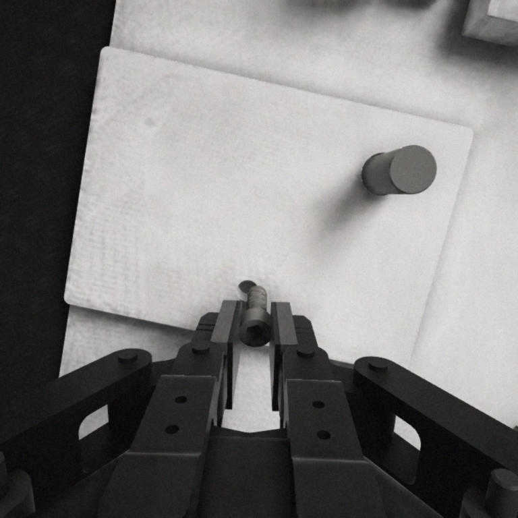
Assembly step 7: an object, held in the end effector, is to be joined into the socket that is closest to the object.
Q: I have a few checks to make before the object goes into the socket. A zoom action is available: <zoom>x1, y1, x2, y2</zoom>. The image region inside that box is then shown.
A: <zoom>210, 250, 310, 350</zoom>
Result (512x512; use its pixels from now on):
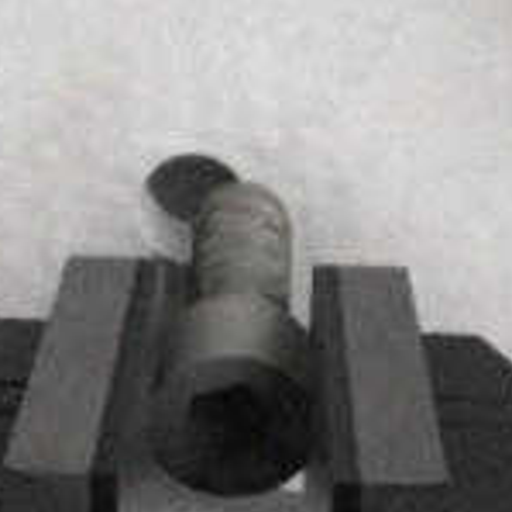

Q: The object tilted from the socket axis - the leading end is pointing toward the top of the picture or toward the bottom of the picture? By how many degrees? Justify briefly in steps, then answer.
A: Leading end at (243, 223)
20 mm back along its center line: (235, 364)
If it were straight, that would be at (239, 289)
The difference has a component of 79.1 px toward the bottom of the picture
At about 13.38 px/mm, that's 79.1 / 13.38 = 5.9 mm
Its tail end leans asin(5.9 / 20) = 17° that way, so its leading end points toward the top of the picture
Answer: 17° up
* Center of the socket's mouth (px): (191, 209)
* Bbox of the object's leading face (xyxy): [194, 181, 291, 265]
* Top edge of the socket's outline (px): (191, 155)
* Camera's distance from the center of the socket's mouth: 18.0 cm
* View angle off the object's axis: 31°

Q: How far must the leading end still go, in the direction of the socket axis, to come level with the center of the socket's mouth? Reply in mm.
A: Can't tell exactly from nearly end-on: probably 0 to 9 mm. A look from the side would settle it.
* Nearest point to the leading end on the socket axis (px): (190, 217)
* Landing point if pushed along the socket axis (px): (243, 215)
